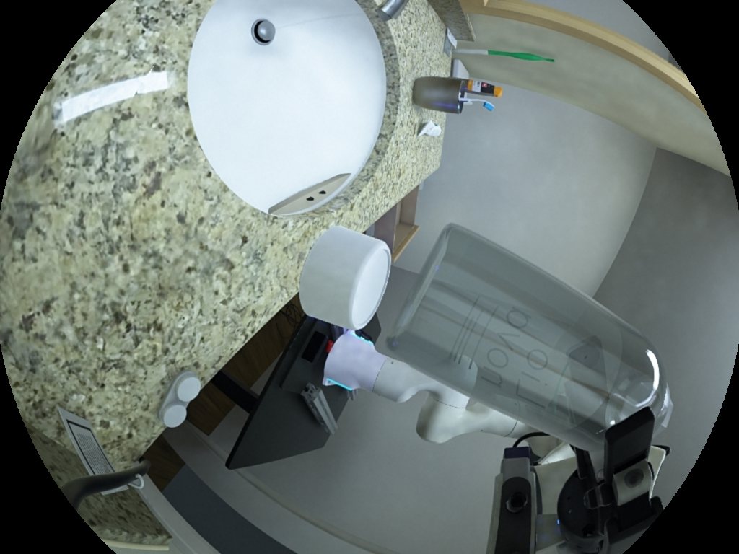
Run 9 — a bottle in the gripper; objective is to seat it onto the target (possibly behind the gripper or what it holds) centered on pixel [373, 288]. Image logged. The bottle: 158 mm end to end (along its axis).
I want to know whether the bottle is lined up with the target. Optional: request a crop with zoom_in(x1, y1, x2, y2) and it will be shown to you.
zoom_in(300, 144, 710, 554)
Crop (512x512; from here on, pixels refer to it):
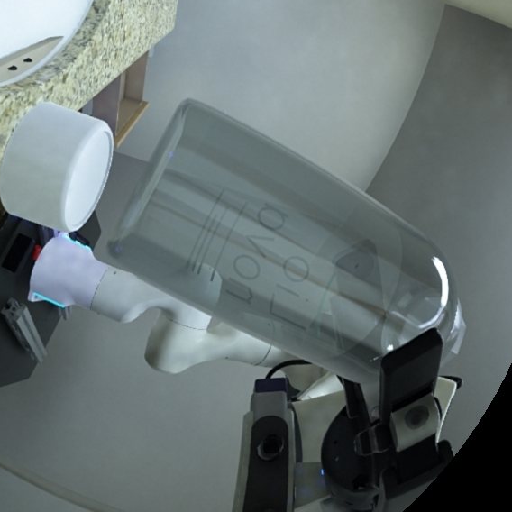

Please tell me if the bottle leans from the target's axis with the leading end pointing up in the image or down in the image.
Up

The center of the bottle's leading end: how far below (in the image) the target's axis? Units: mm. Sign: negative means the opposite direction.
-6

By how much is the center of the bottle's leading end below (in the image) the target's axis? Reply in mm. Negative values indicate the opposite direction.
-6

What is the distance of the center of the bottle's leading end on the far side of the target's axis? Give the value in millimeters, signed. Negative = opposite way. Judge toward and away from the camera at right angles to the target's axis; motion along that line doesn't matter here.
+10

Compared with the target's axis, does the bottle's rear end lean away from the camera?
Yes

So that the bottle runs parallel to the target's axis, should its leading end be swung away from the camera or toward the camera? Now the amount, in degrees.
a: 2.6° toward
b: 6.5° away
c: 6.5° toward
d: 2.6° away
b

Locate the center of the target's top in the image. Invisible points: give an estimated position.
[92, 179]

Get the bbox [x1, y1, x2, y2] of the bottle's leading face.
[102, 95, 185, 254]

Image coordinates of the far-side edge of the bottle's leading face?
[148, 177]

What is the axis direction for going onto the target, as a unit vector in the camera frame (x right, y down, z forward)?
[-0.90, -0.30, 0.33]

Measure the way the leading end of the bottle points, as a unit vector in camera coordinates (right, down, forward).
[-0.86, -0.46, 0.22]

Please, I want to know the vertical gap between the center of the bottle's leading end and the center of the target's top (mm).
13 mm

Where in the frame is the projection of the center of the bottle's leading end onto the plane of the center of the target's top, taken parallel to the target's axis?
[107, 163]

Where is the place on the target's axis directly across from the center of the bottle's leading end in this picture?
[133, 194]
